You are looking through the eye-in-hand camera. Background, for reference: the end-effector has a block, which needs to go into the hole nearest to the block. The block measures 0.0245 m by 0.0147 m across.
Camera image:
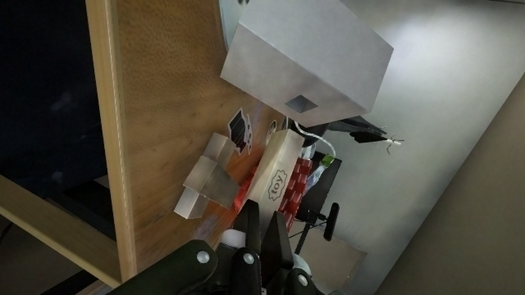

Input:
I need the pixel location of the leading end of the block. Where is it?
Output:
(287, 135)
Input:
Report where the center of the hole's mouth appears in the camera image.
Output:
(300, 105)
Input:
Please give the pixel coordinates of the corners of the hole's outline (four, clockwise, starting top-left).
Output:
(283, 103), (300, 94), (318, 106), (299, 113)
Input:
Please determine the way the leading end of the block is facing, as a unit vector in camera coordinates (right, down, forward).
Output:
[0.38, -0.89, 0.23]
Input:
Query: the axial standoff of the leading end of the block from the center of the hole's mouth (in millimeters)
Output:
22 mm
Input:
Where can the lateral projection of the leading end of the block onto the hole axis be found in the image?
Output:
(288, 132)
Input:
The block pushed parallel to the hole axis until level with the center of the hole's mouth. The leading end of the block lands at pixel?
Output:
(299, 108)
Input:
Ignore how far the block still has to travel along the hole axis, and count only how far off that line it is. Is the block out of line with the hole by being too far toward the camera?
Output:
No
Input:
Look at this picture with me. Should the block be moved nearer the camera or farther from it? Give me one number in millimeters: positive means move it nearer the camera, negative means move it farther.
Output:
+6 mm
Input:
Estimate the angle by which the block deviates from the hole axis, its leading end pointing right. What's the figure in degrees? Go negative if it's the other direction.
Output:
-1
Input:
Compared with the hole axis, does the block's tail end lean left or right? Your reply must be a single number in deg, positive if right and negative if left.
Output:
1
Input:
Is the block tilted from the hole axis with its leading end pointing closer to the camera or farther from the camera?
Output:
Farther
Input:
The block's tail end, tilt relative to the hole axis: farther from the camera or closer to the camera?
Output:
Closer
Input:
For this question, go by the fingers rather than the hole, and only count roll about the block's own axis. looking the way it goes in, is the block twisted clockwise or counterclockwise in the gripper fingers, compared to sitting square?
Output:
clockwise
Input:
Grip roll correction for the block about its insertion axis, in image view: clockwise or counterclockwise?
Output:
counterclockwise
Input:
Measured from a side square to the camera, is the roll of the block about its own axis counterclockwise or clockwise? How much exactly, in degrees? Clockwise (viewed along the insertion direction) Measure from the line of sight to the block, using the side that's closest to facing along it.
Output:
Clockwise, 28°
